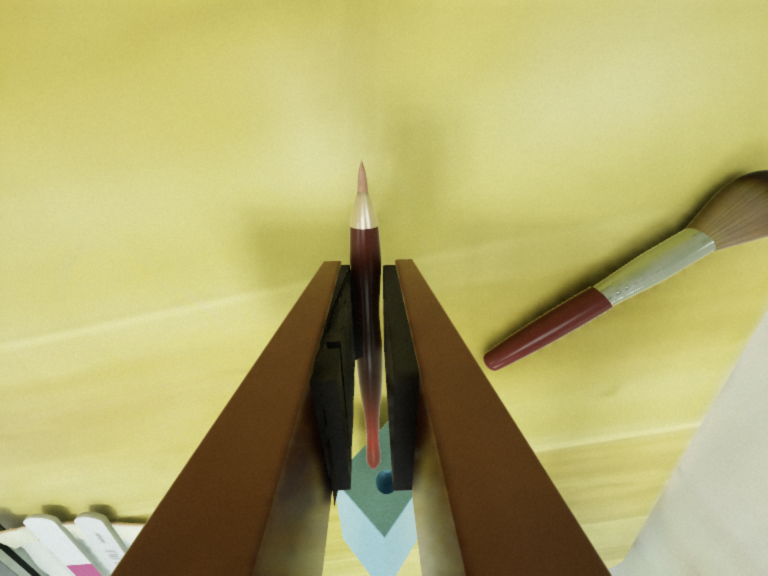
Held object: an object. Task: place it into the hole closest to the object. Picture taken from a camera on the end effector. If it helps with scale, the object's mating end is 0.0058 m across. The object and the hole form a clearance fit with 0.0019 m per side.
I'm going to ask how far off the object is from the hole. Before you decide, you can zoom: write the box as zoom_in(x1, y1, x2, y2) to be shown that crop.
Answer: zoom_in(300, 420, 430, 550)
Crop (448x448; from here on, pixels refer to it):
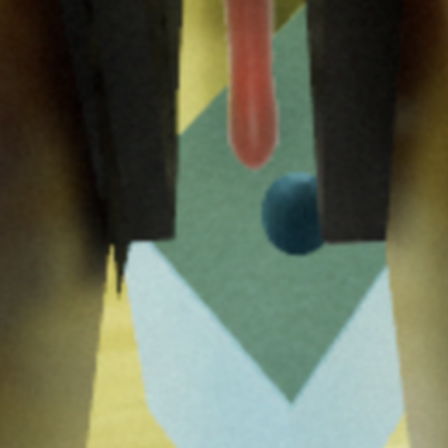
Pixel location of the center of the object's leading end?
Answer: (255, 167)
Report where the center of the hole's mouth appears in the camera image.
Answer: (298, 212)
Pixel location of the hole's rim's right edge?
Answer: (335, 211)
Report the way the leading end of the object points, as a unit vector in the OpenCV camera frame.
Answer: [0.01, 0.88, 0.48]
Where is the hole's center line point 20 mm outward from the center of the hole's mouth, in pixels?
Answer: (298, 121)
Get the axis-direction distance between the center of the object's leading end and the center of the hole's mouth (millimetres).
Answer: 18.7
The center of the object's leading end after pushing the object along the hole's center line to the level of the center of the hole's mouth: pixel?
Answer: (258, 251)
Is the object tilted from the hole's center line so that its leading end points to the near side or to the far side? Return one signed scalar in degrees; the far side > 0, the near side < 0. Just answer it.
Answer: +0.8
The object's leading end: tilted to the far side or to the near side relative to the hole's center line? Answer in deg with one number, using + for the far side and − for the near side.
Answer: +0.8
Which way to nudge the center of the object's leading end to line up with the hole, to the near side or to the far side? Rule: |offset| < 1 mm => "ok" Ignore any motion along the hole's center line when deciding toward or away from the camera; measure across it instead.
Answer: far side
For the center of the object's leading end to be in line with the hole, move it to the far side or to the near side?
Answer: far side
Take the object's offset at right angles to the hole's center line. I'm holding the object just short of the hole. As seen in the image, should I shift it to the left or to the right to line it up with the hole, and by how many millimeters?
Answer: To the right, 5.2 mm
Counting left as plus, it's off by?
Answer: 5.2 mm
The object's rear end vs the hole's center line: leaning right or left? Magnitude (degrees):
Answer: 0.1° left
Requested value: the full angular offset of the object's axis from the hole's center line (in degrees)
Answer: 0.8
